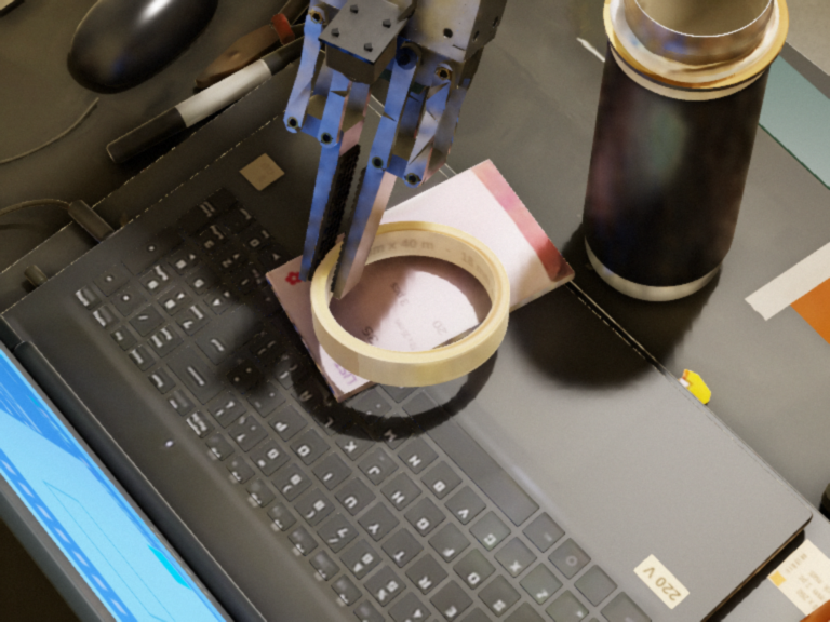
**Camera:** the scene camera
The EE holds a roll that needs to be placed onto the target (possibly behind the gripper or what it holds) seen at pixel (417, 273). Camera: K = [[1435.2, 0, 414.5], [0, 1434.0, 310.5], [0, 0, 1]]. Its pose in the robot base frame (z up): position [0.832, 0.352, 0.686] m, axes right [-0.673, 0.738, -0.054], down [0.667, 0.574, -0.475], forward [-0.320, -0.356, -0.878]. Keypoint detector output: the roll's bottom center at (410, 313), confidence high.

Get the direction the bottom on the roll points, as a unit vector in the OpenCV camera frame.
[0.01, 0.63, 0.78]

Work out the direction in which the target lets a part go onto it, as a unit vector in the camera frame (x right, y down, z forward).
[0.05, 0.48, 0.88]

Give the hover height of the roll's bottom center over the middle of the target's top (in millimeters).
12.7 mm

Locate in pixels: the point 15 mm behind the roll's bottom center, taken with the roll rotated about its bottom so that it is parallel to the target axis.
(408, 299)

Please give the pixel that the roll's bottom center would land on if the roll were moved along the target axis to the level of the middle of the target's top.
(411, 325)

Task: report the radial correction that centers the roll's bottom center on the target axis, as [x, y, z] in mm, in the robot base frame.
[-24.5, -18.5, 0.0]

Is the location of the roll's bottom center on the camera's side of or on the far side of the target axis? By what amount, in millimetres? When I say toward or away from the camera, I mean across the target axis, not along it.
Camera's side, 30.1 mm

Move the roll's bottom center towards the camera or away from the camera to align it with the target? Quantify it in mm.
Away, 30.1 mm

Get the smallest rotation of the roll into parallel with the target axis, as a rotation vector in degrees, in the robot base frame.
[-5, 10, 0]

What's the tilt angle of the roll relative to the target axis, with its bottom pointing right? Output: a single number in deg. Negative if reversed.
-4

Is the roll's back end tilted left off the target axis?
No

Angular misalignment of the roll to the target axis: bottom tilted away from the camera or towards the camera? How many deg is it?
Towards, 10°

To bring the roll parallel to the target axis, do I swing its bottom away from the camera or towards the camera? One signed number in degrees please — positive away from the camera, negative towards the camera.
10

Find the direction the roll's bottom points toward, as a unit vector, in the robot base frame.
[0.17, 0.09, -0.98]
